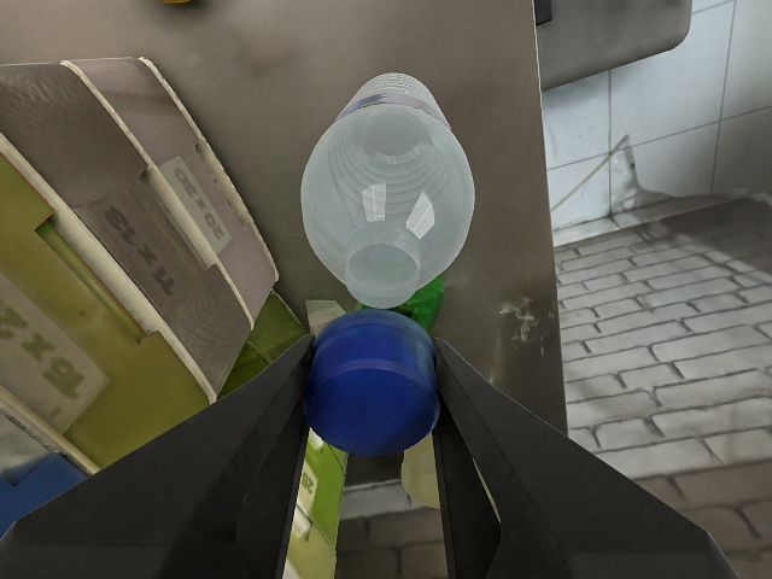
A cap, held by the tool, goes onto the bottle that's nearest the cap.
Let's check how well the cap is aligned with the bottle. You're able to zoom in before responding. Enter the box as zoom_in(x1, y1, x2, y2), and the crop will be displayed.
zoom_in(190, 190, 490, 490)
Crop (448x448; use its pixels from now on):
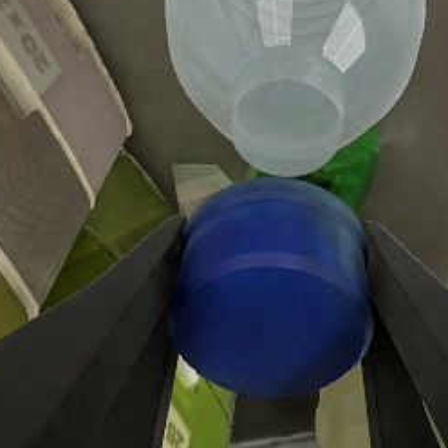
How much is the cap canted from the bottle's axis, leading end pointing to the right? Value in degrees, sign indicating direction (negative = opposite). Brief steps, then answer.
Leading end at (274, 254)
20 mm back along its center line: (270, 337)
If it were straight, that would be at (267, 340)
The difference has a component of 2.4 px to the right
At about 6.19 px/mm, that's 2.4 / 6.19 = 0.4 mm
Its rear end leans asin(0.4 / 20) = 1° that way, so its leading end points to the left
Answer: -1
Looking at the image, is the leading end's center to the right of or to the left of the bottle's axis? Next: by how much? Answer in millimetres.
Left, 0.4 mm
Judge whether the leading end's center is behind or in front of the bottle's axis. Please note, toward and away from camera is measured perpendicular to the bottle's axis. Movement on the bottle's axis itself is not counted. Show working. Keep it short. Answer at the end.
Leading end at (274, 254), bottle at (286, 130)
Gap along the axis ≈ 33.2 mm
Pushed straight on, it lands at (282, 158)
Its miss has a component of 27.3 px away from the viewer
Scale that way ≈ 3.59 px/mm
Offset = 27.3 / 3.59 = 7.6 mm
Answer: Behind
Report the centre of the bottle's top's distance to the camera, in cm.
13.5 cm
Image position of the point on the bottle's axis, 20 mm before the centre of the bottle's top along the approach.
(282, 181)
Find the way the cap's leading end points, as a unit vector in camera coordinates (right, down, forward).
[0.01, -0.51, 0.86]
